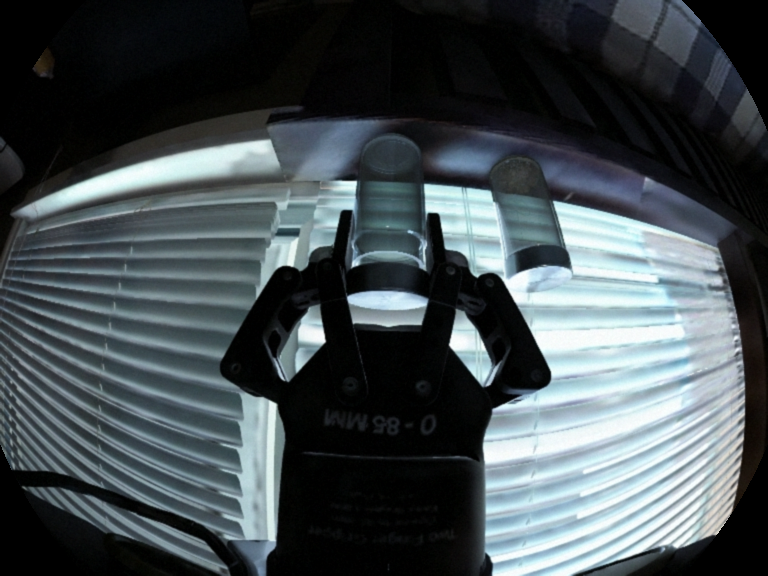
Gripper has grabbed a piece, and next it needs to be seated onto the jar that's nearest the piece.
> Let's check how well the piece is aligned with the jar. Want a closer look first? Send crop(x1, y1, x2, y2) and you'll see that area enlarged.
crop(310, 210, 450, 350)
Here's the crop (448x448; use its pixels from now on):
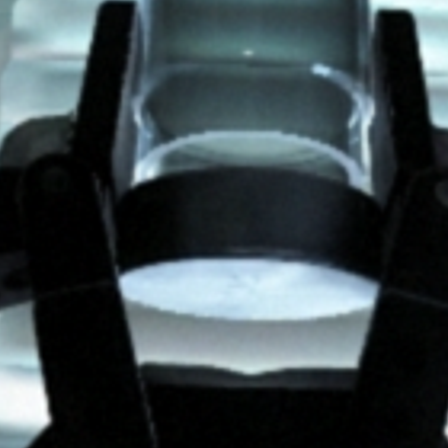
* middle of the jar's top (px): [249, 183]
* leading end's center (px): [250, 213]
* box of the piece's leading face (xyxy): [116, 165, 384, 250]
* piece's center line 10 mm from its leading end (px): [248, 271]
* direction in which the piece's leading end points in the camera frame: [0.04, -0.96, 0.27]
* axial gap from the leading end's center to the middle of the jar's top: 5.1 mm
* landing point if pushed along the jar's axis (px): [251, 186]
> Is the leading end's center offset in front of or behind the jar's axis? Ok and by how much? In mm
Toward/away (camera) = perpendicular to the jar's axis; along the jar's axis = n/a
0.9 mm behind
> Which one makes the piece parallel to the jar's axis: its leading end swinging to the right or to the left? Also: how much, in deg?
0 deg
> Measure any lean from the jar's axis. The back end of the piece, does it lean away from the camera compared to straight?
Yes
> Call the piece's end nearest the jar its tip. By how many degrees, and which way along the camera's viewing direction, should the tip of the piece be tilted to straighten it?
5° away from the camera
